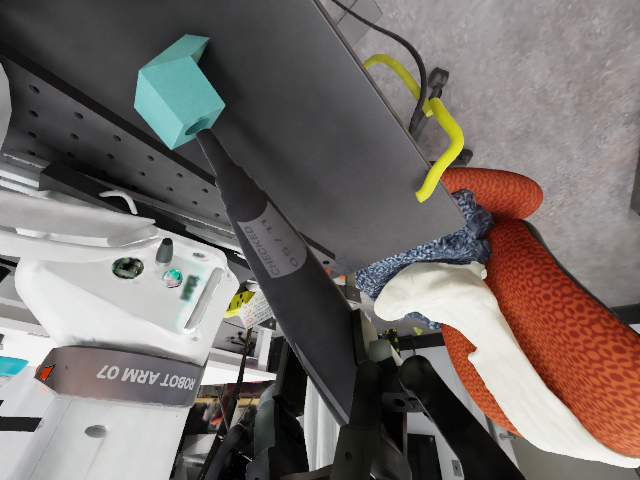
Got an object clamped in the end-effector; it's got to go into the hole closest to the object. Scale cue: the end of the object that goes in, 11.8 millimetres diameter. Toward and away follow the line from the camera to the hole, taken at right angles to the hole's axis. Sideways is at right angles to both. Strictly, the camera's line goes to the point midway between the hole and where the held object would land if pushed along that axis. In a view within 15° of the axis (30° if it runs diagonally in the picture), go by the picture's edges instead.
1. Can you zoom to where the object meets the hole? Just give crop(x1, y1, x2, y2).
crop(150, 80, 250, 180)
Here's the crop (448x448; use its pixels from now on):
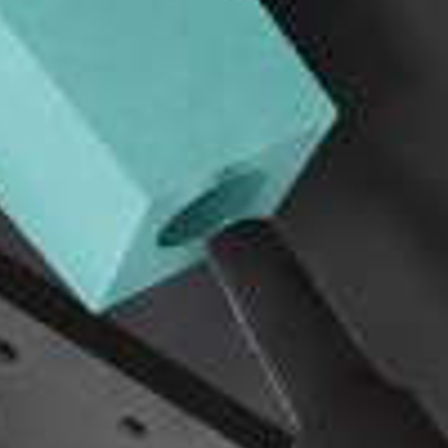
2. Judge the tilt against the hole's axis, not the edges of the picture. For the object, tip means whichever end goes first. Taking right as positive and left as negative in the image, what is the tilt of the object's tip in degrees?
6.9°
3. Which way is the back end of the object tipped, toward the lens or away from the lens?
Toward the lens
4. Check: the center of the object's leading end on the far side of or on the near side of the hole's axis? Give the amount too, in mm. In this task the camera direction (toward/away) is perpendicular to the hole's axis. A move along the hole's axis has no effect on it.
0.6 mm to the far side
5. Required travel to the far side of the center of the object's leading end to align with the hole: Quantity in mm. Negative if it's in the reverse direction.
-0.6
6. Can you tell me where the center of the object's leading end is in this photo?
(242, 241)
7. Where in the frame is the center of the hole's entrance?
(213, 209)
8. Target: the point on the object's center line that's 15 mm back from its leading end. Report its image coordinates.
(301, 338)
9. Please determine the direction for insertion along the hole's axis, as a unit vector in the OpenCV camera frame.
[-0.55, -0.76, -0.36]
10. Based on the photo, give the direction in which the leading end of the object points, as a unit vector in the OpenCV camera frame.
[-0.51, -0.86, -0.06]
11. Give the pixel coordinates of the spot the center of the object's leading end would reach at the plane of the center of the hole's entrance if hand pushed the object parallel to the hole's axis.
(216, 208)
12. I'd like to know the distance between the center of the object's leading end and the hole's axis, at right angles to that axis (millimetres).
0.7
